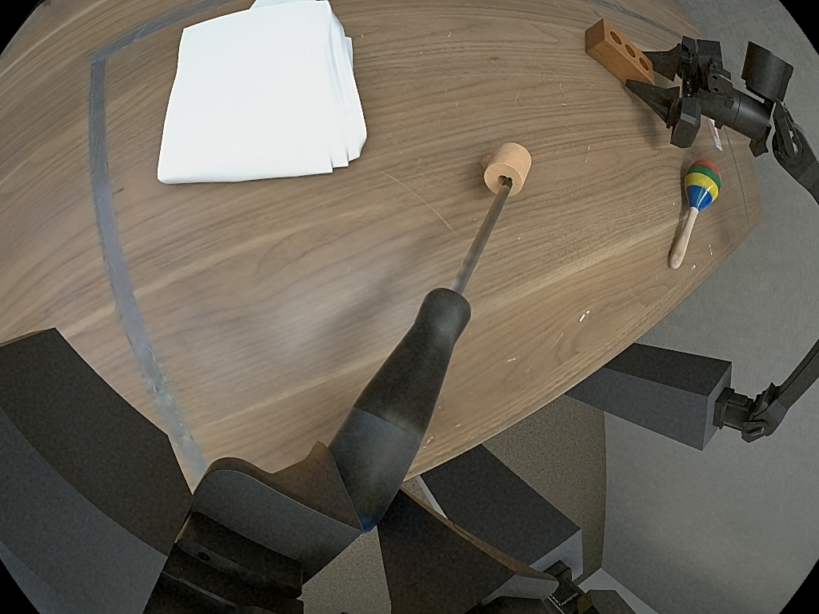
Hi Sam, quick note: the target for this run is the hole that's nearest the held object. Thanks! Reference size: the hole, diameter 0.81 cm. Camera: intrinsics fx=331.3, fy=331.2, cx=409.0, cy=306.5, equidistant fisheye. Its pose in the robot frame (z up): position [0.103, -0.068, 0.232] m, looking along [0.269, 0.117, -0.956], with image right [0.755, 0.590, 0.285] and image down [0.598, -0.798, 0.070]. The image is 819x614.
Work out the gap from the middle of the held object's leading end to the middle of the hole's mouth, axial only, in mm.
0.9
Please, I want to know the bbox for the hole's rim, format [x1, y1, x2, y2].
[497, 175, 508, 185]
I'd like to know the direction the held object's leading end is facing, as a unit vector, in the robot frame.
[0.00, 0.93, -0.36]
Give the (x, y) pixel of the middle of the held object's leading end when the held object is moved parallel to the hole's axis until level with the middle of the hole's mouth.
[510, 177]
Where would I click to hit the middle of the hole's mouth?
[502, 180]
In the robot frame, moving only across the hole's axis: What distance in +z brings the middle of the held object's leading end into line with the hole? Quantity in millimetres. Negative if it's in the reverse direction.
-5.5
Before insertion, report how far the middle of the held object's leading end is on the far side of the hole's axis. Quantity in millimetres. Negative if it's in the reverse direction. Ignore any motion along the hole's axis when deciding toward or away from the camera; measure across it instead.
-4.8
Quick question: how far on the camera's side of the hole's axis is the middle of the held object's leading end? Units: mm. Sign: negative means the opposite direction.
4.8
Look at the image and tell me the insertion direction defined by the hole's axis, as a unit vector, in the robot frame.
[0.00, 0.93, -0.37]
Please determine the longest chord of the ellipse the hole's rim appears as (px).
12
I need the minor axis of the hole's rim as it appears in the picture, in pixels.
9
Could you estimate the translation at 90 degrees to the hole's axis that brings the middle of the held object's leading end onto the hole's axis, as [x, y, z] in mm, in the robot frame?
[-1.7, -2.2, -5.5]
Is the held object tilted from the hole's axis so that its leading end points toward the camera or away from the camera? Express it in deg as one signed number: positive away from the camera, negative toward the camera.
0
